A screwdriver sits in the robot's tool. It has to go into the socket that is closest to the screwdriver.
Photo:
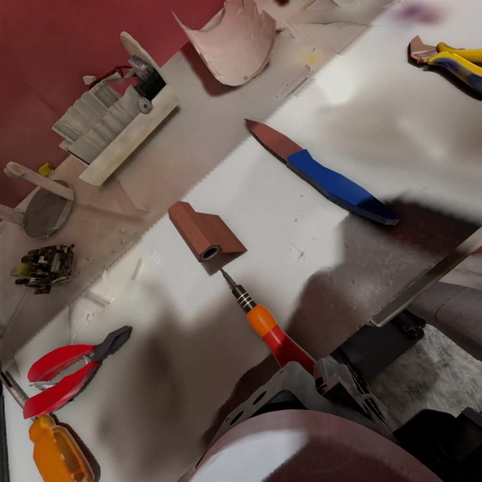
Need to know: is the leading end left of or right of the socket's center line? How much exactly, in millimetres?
left, 0.3 mm
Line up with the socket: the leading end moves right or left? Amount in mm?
right, 0.3 mm
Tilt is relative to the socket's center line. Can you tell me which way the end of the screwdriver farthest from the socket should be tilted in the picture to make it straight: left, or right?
Left
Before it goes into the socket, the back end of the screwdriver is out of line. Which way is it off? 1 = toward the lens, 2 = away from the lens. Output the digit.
2
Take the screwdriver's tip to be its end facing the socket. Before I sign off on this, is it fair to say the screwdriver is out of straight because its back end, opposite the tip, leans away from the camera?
Yes
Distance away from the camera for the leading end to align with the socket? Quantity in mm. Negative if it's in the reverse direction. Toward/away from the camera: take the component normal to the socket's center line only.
-0.4
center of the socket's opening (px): (210, 253)
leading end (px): (218, 265)
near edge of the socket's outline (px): (207, 250)
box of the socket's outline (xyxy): [202, 247, 217, 259]
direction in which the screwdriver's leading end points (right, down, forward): [-0.62, -0.70, 0.35]
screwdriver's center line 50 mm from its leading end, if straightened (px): (257, 319)
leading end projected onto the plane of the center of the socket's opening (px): (209, 254)
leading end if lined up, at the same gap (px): (218, 265)
